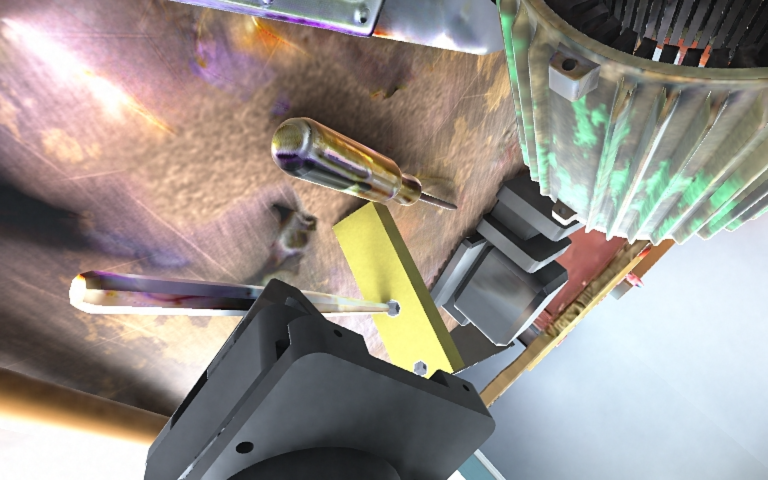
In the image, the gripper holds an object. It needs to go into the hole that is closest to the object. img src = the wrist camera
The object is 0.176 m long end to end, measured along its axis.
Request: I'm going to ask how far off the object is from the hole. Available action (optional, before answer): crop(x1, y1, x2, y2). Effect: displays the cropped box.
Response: crop(340, 250, 440, 350)
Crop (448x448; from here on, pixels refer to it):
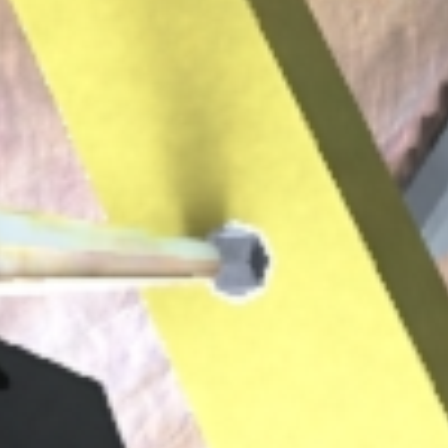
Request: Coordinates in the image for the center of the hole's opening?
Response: (236, 262)
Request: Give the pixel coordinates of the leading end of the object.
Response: (204, 262)
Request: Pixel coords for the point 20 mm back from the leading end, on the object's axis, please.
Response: (123, 257)
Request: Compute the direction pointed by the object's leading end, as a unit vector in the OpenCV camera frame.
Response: [0.53, 0.16, 0.84]
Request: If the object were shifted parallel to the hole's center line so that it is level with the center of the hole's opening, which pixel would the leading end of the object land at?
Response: (205, 262)
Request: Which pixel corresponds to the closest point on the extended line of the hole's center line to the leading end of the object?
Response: (234, 262)
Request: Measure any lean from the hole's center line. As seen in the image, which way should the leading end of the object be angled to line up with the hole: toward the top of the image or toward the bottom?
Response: top
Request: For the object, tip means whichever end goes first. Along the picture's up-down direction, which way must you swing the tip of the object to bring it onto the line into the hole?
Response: Upward
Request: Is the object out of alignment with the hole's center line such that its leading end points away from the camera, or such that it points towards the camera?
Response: towards
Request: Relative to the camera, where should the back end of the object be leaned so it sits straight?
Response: Toward the camera
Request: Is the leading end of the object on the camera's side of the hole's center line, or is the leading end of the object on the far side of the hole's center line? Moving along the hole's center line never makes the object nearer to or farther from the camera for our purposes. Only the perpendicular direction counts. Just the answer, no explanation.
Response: far side
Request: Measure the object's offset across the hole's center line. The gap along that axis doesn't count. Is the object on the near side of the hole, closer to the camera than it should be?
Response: No
